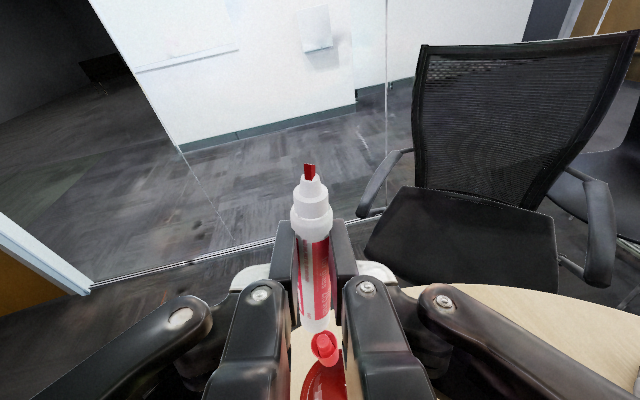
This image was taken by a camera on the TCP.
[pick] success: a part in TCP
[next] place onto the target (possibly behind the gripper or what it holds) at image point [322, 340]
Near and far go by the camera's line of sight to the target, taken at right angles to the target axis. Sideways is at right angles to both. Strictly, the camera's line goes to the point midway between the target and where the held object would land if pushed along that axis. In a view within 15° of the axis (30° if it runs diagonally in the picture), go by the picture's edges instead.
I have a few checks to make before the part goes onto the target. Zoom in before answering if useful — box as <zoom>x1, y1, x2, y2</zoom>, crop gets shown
<zoom>250, 280, 350, 380</zoom>
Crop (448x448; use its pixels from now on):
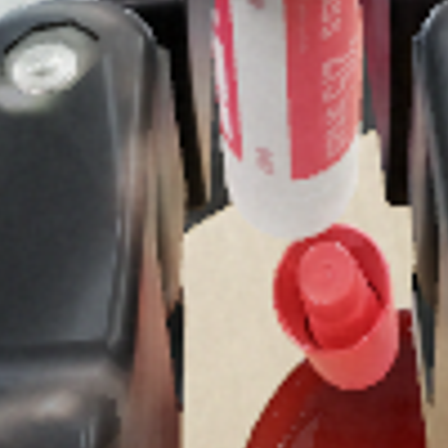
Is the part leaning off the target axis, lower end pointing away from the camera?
yes
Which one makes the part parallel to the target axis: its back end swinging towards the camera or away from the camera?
away
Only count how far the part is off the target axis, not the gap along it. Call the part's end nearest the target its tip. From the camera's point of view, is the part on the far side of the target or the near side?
The far side
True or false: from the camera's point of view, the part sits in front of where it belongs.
False
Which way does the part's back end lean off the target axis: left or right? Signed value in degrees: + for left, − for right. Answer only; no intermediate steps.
-9
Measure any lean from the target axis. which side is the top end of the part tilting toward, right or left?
right
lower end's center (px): (292, 173)
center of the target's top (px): (325, 271)
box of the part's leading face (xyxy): [227, 111, 357, 242]
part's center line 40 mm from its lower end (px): (286, 13)
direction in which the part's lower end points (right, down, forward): [0.01, 0.77, 0.64]
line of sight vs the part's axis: 25 degrees
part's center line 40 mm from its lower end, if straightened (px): (226, 15)
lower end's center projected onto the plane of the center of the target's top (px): (324, 251)
